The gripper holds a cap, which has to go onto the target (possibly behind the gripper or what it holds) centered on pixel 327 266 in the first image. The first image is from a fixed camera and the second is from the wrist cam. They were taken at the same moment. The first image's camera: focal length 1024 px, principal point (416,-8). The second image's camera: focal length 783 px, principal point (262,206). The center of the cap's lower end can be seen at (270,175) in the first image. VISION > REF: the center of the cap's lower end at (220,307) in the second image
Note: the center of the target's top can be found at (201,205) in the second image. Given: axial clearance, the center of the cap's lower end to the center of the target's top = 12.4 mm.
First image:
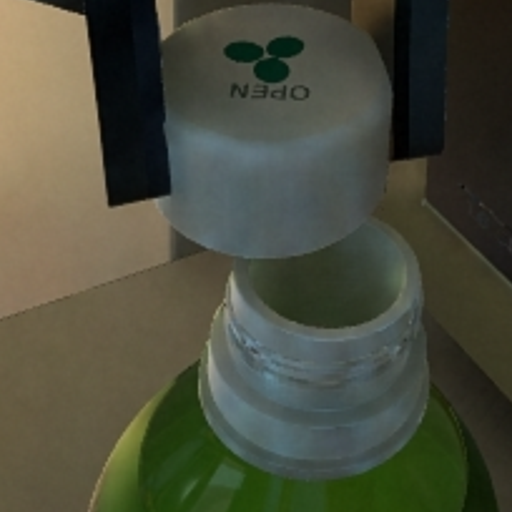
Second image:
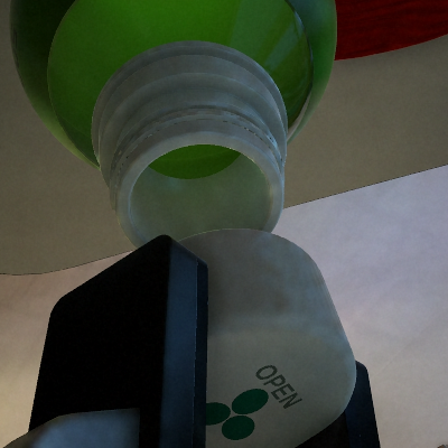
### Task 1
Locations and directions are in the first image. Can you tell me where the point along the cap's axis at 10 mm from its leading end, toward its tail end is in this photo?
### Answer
(270,114)

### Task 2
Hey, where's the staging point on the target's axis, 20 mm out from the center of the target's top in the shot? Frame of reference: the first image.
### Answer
(342,146)

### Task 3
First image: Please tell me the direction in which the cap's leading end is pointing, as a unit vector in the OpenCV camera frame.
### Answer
[-0.08, 0.84, 0.53]

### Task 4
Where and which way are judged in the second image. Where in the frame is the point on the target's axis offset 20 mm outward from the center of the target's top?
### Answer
(214,298)

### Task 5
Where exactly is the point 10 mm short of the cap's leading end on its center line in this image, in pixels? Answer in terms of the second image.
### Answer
(233,360)

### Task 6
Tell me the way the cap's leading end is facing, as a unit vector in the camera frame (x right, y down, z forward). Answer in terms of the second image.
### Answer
[-0.21, -0.60, 0.77]

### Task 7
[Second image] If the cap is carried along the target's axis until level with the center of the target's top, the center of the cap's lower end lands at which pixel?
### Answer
(212,251)

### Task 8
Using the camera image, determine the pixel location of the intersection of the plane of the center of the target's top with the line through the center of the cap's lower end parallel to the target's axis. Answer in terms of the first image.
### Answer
(264,247)

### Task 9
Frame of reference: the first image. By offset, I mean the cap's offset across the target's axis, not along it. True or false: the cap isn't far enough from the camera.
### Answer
False

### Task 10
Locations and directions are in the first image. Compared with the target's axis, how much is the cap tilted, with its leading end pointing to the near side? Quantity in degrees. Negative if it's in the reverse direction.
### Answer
-3

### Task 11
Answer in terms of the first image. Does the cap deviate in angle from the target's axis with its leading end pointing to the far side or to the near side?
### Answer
Far side

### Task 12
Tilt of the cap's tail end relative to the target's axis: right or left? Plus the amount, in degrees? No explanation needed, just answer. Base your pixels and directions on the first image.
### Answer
3° left

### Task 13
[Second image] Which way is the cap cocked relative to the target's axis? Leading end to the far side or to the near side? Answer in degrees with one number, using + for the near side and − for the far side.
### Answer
1
